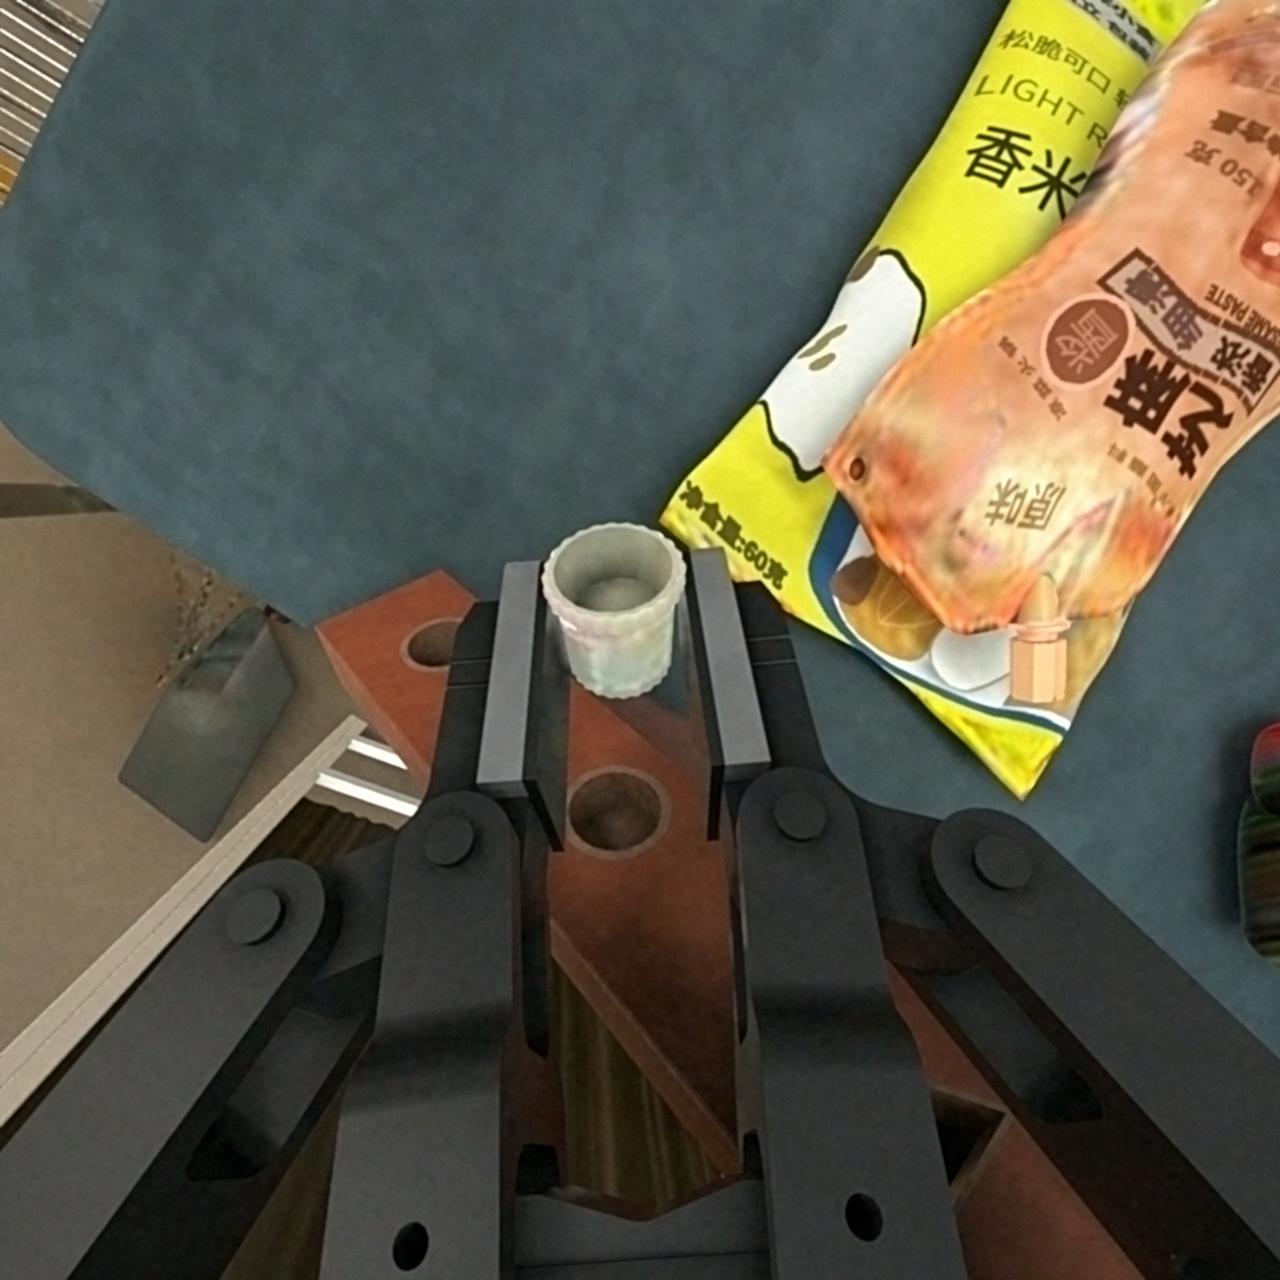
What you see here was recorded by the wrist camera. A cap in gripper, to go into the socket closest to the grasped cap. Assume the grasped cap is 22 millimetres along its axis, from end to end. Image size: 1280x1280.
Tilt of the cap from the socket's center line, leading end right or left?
right
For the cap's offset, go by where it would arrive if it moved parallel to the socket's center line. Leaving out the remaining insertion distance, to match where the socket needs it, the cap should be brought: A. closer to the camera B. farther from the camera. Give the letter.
A
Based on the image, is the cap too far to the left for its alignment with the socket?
No
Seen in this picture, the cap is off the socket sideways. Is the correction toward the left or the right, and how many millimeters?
Toward the left, 4 mm
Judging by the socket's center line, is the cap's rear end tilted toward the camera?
yes
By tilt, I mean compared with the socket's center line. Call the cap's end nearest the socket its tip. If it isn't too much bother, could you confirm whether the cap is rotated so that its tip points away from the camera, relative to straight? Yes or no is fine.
Yes
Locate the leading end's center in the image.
x=621, y=662
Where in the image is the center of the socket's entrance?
x=614, y=809
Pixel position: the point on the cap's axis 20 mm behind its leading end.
x=609, y=576
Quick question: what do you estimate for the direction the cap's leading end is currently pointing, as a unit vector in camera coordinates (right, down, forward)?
[0.06, 0.63, 0.77]
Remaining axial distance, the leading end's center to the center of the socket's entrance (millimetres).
35 mm
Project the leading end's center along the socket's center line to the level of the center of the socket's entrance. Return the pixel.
x=631, y=791
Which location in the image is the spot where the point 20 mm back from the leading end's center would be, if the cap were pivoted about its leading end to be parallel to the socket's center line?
x=613, y=560
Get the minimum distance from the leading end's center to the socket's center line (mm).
5 mm
